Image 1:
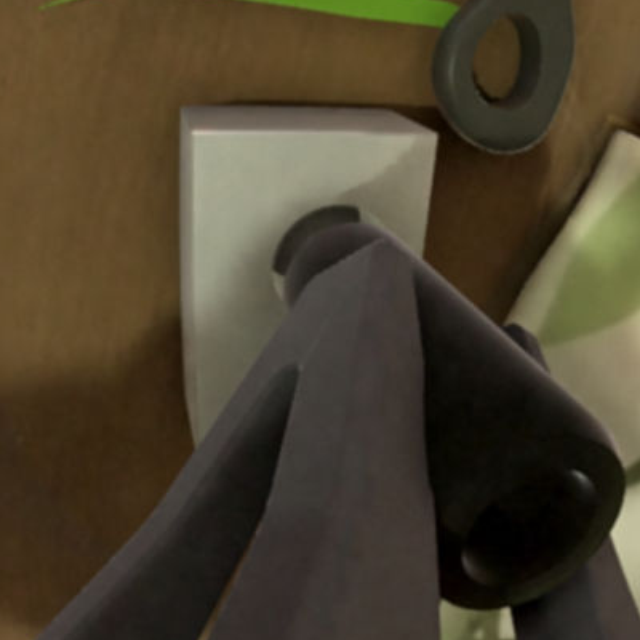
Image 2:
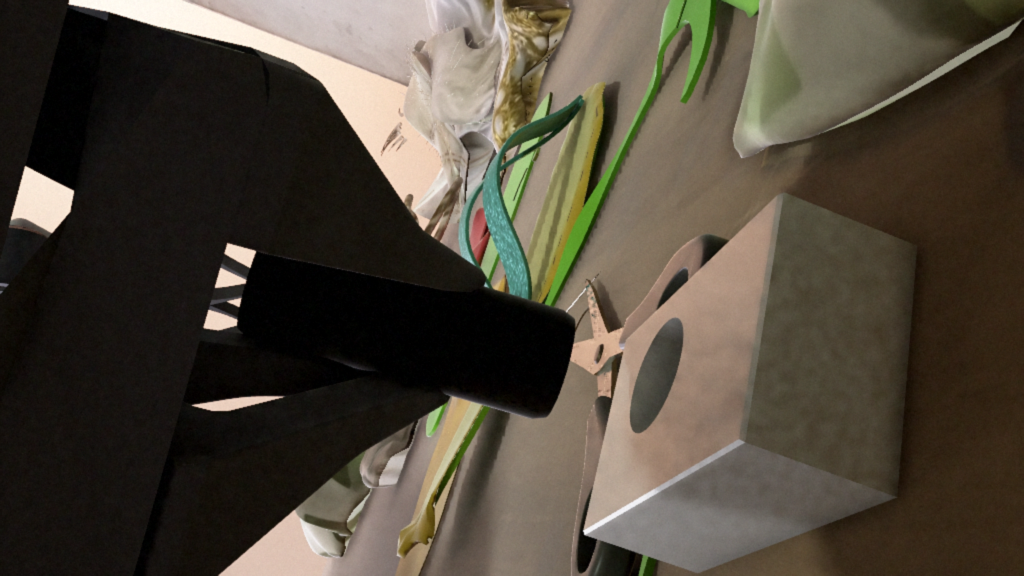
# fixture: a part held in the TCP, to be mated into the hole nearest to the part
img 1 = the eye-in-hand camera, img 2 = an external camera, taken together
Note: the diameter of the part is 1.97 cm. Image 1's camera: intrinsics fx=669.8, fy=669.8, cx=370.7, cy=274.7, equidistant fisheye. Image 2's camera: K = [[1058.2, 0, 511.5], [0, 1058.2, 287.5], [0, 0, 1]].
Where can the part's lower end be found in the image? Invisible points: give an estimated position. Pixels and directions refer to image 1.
[347, 284]
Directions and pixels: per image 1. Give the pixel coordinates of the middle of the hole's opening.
[334, 264]
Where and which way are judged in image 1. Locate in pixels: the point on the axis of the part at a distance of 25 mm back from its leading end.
[405, 363]
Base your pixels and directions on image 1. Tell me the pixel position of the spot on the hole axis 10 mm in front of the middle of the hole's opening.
[352, 289]
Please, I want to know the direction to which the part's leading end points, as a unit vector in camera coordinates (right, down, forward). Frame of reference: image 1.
[-0.30, -0.34, 0.89]
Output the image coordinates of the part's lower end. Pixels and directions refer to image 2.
[558, 367]
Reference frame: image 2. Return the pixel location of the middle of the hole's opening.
[655, 375]
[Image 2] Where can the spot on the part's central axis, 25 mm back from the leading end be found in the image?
[420, 327]
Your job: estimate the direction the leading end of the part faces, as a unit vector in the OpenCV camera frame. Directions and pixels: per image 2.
[0.95, 0.28, 0.11]
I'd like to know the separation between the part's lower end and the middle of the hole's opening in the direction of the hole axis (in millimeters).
16.3
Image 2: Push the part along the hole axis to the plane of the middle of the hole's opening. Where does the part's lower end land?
[643, 398]
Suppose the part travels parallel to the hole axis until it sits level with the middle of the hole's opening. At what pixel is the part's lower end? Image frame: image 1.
[317, 243]
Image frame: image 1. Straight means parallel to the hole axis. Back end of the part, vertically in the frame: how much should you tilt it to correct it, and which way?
3.7°, down
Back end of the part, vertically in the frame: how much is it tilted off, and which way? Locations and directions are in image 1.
3.7°, up
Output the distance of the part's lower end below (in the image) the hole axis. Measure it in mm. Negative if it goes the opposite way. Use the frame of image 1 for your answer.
-4.2
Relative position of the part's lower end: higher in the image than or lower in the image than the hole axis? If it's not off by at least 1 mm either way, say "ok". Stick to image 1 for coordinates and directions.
higher
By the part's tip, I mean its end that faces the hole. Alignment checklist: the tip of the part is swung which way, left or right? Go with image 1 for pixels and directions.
right
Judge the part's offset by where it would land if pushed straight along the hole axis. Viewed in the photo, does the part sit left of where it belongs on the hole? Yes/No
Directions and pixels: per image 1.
Yes
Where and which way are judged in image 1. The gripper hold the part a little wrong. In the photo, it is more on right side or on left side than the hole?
Left side
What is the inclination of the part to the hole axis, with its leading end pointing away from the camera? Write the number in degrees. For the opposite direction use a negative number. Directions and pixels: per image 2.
-2.1
